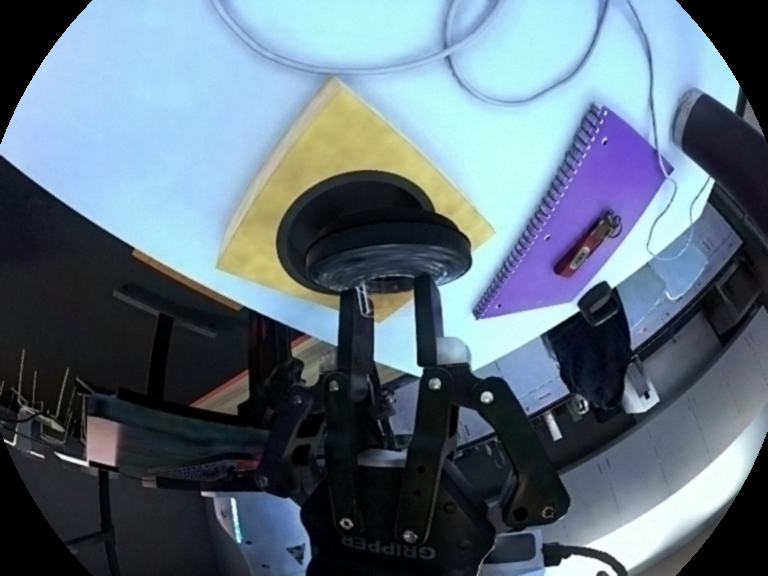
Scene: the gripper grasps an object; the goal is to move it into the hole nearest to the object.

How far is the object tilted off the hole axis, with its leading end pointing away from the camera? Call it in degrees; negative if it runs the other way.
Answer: -21
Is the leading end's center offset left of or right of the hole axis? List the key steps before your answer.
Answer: Leading end at (387, 244), hole at (359, 244)
Gap along the axis ≈ 15.8 mm
Pushed straight in, it lands at (380, 224)
Its miss has a component of 25.7 px right
Scale that way ≈ 1.89 px/mm
Offset = 25.7 / 1.89 = 13.6 mm
=> Right
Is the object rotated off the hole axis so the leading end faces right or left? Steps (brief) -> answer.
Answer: Leading end at (387, 244)
30 mm back along its center line: (392, 305)
If it were straight, that would be at (406, 292)
The difference has a component of 16.7 px left
At about 2.31 px/mm, that's 16.7 / 2.31 = 7.2 mm
Its rear end leans asin(7.2 / 30) = 14° that way, so its leading end points right
=> Right
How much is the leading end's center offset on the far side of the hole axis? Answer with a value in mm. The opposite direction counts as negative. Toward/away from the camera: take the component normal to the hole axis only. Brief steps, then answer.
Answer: Leading end at (387, 244), hole at (359, 244)
Gap along the axis ≈ 15.8 mm
Pushed straight in, it lands at (380, 224)
Its miss has a component of 12.2 px towards the camera
Scale that way ≈ 1.39 px/mm
Offset = 12.2 / 1.39 = 8.8 mm
=> -8.8
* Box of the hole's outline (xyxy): [286, 180, 427, 290]
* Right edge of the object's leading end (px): (458, 238)
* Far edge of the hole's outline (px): (375, 285)
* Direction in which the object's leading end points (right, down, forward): [-0.06, -0.97, 0.25]
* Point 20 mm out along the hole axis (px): (367, 270)
